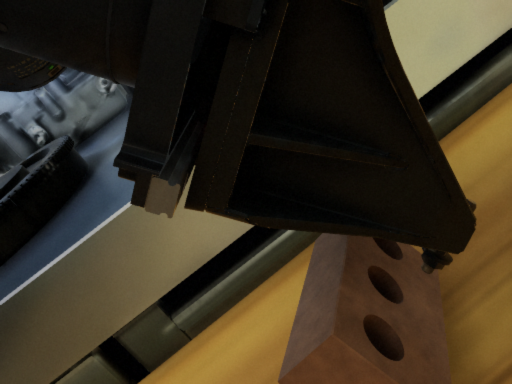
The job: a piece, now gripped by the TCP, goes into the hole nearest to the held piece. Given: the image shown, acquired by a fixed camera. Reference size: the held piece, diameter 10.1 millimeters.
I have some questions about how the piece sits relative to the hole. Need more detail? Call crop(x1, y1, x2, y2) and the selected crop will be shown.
crop(312, 170, 512, 370)
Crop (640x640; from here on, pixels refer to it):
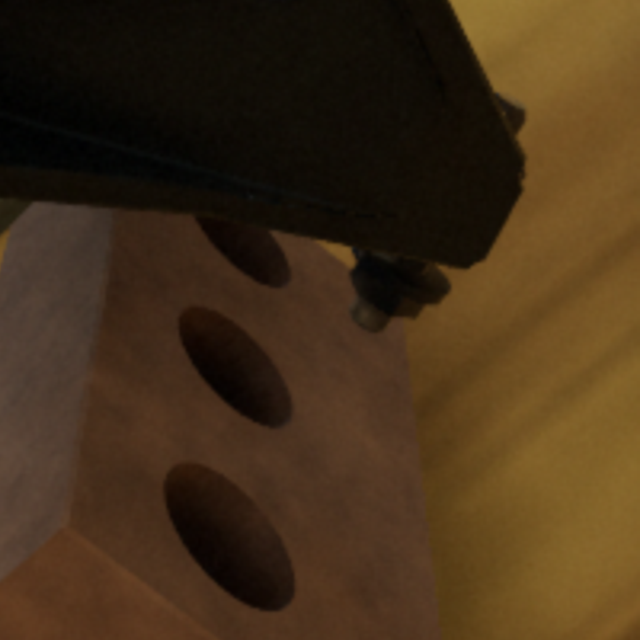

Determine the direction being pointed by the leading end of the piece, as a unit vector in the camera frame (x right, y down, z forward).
[-0.39, 0.83, 0.40]

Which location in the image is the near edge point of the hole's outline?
(209, 386)

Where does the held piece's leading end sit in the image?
(364, 322)

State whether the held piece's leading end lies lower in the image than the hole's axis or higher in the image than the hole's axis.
Lower

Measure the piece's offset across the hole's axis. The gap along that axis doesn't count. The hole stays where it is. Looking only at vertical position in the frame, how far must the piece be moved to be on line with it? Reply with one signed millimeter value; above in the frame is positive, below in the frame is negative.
+5.1 mm

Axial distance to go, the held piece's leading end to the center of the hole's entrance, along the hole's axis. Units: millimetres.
14.2 mm

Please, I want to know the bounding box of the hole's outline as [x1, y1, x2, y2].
[177, 305, 292, 428]

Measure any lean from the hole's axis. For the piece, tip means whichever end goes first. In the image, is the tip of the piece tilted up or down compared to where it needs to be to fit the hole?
down

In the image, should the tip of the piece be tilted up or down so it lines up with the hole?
up

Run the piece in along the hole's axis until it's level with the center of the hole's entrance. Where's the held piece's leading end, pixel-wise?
(268, 403)

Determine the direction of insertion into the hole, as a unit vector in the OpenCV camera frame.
[-0.57, 0.68, 0.47]

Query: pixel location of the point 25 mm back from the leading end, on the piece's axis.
(498, 121)

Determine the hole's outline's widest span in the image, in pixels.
156 px

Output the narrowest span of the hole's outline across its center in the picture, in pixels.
65 px

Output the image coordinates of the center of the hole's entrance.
(235, 365)
